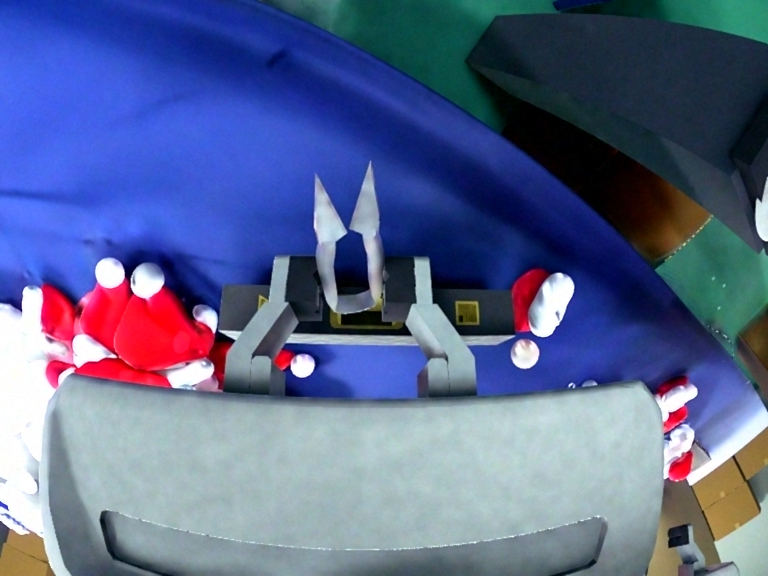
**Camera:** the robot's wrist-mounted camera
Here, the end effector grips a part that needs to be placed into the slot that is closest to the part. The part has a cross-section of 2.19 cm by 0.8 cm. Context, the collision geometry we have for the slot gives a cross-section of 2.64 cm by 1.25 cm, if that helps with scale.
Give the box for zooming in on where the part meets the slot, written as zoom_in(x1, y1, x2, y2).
zoom_in(300, 230, 440, 370)
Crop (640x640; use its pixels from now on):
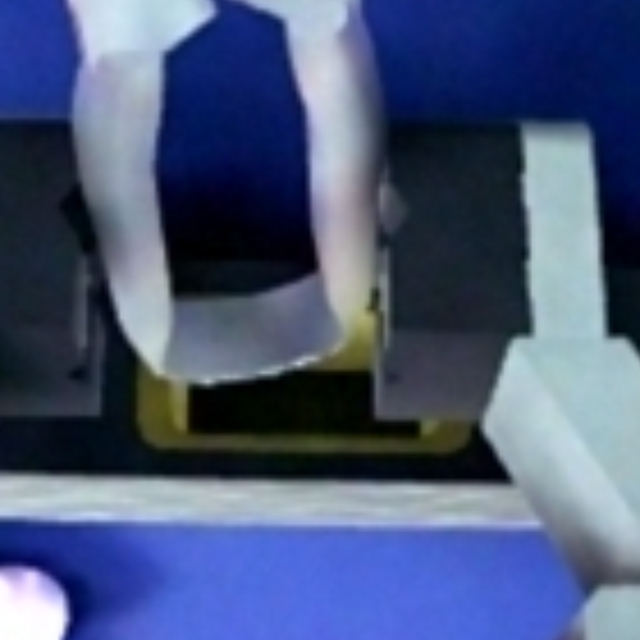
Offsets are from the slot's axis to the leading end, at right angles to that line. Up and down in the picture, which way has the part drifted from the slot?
Up
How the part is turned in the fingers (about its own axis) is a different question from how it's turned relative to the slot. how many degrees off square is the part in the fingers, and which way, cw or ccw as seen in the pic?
11° ccw
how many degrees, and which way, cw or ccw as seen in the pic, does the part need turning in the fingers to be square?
11° cw
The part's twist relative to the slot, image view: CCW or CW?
CCW
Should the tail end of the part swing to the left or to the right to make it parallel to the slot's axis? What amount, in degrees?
0°
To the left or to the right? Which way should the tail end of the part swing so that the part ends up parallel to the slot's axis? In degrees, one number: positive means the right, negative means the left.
0
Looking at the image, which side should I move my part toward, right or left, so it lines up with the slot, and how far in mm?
Right, 5.6 mm
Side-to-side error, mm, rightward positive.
-5.6 mm
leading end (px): (249, 338)
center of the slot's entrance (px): (306, 373)
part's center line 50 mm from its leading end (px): (232, 143)
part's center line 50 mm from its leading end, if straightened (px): (233, 150)
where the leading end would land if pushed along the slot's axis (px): (249, 343)
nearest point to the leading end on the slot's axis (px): (306, 368)
